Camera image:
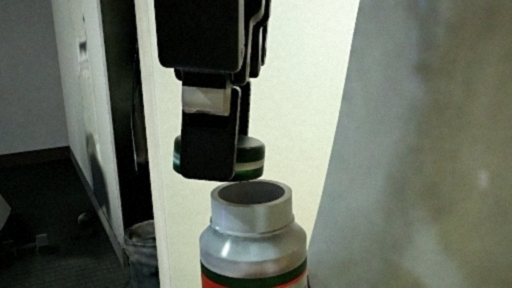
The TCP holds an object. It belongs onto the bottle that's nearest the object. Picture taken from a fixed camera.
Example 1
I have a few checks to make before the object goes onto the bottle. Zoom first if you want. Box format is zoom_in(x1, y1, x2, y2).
zoom_in(80, 18, 350, 288)
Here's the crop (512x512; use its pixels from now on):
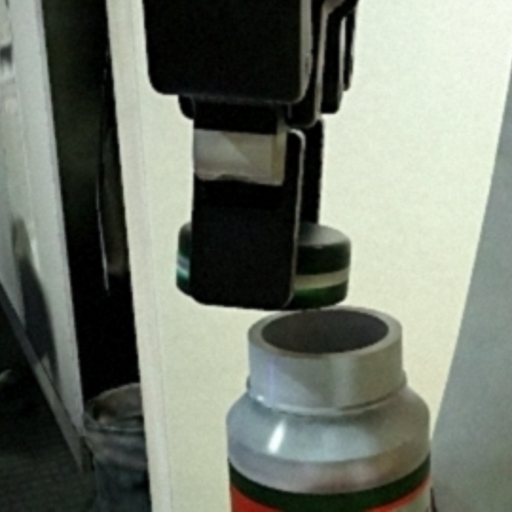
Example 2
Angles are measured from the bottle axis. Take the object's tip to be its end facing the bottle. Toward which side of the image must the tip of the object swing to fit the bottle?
Right
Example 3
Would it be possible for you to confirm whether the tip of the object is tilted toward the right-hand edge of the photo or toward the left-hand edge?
It is tilted toward the left-hand edge.
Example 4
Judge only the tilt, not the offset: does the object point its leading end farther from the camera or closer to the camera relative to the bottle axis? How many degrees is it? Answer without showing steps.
Closer, 4 degrees
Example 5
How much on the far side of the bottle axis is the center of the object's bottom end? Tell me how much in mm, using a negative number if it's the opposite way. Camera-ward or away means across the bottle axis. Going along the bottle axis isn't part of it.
-7.3
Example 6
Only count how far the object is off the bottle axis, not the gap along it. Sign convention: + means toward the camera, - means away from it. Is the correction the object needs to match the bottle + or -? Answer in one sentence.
The correction is -.
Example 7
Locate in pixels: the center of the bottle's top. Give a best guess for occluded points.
(324, 330)
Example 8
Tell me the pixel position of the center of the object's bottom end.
(262, 289)
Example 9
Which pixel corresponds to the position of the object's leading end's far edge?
(263, 270)
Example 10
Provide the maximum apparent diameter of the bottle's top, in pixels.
156 px
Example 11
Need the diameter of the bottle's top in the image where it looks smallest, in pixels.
54 px
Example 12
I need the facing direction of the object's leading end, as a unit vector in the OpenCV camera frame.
[-0.08, 0.98, 0.18]
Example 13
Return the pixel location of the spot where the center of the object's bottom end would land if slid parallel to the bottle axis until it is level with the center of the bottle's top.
(265, 343)
